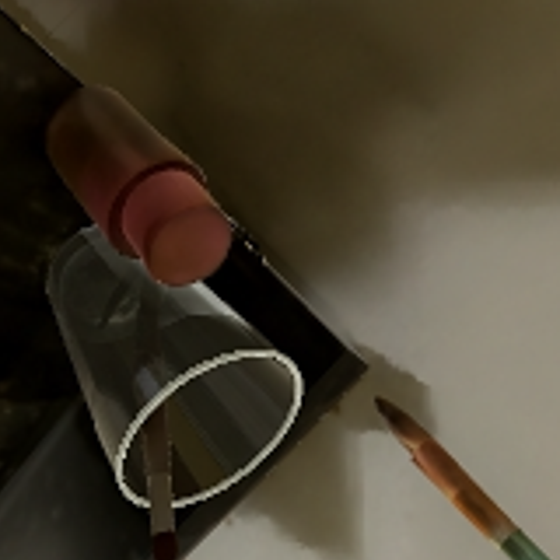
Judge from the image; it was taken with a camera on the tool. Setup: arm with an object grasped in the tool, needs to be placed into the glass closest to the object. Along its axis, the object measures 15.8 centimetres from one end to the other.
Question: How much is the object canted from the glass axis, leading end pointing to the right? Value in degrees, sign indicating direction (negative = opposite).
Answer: 1.5
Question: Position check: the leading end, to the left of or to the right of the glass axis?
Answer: Right
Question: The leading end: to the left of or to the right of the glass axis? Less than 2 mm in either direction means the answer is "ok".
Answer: Right
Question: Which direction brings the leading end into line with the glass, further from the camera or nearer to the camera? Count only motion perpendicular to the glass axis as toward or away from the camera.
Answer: Further
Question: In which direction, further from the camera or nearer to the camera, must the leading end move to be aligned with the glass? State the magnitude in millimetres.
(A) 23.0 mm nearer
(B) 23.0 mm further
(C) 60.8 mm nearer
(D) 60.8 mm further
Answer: B
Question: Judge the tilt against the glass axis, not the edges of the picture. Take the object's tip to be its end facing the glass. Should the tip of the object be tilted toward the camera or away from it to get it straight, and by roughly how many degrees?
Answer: Toward the camera, 5.0°
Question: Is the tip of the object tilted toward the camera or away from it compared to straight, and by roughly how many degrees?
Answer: Away from the camera, 5.0°
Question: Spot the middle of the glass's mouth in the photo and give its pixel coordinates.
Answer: (214, 436)
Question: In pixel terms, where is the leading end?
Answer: (378, 399)
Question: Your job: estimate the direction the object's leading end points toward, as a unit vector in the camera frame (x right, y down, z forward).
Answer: [-0.58, -0.53, 0.62]
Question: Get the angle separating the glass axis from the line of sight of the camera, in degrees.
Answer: 58.1°
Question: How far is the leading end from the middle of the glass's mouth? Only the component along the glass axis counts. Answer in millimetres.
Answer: 37.8 mm
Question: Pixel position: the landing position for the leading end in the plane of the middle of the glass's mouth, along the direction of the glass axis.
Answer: (294, 313)
